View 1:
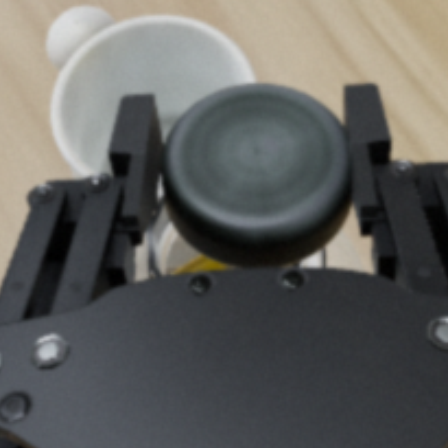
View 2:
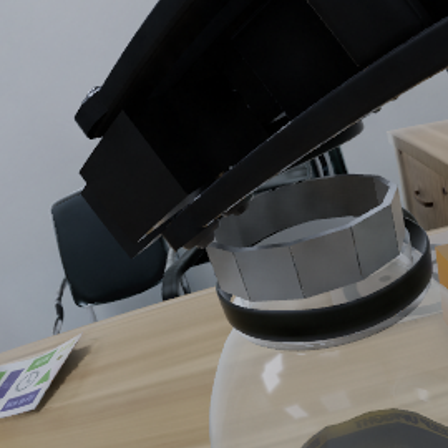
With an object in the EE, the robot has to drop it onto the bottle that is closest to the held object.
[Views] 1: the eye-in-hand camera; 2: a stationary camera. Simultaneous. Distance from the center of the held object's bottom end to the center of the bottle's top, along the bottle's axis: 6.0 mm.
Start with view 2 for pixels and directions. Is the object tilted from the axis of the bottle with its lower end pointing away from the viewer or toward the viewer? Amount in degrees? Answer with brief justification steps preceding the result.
If it were straight, the object would be seen about 79° from end-on
It's seen about 85° from end-on
Its tail end leans 85 - 79 = 6° away from the viewer, so its lower end points toward the viewer
=> 6 deg toward

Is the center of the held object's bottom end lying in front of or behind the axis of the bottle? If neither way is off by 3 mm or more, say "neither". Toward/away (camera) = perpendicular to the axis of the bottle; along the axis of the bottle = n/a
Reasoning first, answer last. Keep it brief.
View 2: lower end at [265, 168], bottle at [297, 205]
View 1: lower end at [258, 186], bottle at [226, 237]
Let g be the gap along the axis, d the offset away from view 2's camera, and s the offset to the right in view 2
s ≈ -3.9 mm
In view 2 it looks 8.9 mm out along the axis: 0.96 g + 0.29 d + 0.01 s = 8.9
In view 1 it looks 8.4 mm across the axis (right is positive): 0.9 d + 0.43 s = 8.4
Solving: g = 5.9 mm, d = 11.2 mm
=> Behind

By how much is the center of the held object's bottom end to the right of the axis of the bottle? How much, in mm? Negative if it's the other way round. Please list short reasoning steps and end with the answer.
Lower end at [265, 168], bottle at [297, 205]
Gap along the axis ≈ 6.0 mm
Pushed straight on, it lands at [273, 195]
Its miss has a component of 20.6 px to the left
Scale that way ≈ 5.33 px/mm
Offset = 20.6 / 5.33 = 3.9 mm
=> -3.9
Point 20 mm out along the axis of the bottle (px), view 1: [221, 201]
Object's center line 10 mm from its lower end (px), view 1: [257, 159]
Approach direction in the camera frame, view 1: [0.02, 0.44, 0.90]
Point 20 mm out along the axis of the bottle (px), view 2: [268, 96]
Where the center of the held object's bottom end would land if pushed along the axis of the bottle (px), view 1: [258, 196]
